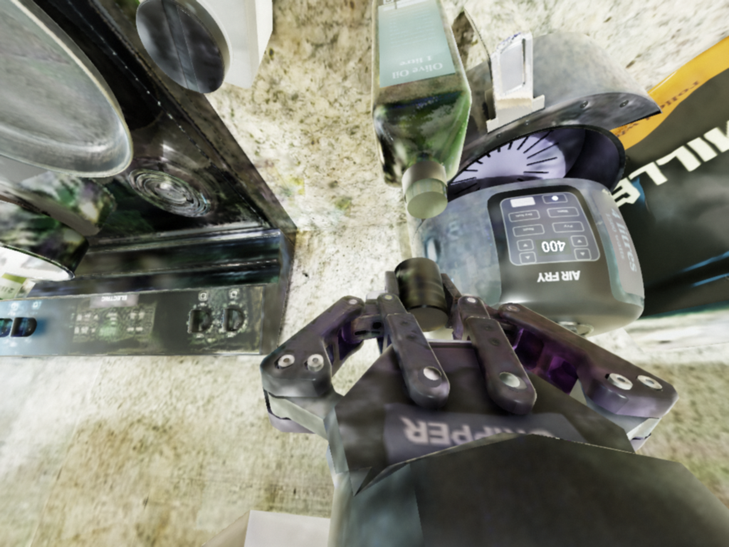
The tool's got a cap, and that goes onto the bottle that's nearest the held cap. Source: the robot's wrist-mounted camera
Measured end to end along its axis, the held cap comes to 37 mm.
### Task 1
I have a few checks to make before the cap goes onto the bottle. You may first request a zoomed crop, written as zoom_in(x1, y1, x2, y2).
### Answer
zoom_in(290, 120, 520, 350)
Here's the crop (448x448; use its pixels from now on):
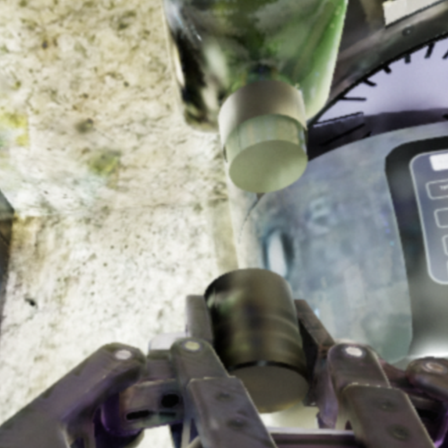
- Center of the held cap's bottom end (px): [246, 298]
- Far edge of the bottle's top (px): [268, 192]
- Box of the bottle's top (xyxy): [228, 139, 307, 193]
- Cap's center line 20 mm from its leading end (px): [252, 344]
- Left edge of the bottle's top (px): [228, 175]
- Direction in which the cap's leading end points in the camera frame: [0.05, -0.75, 0.66]
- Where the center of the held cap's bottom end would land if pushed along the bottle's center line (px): [237, 199]

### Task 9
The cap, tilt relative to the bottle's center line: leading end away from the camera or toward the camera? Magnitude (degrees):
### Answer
15° away

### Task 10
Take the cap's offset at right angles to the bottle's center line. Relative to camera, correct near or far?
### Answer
Near

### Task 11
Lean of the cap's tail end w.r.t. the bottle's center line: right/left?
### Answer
Right

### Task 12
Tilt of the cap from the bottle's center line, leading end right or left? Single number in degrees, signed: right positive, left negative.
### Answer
-2
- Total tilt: 15°
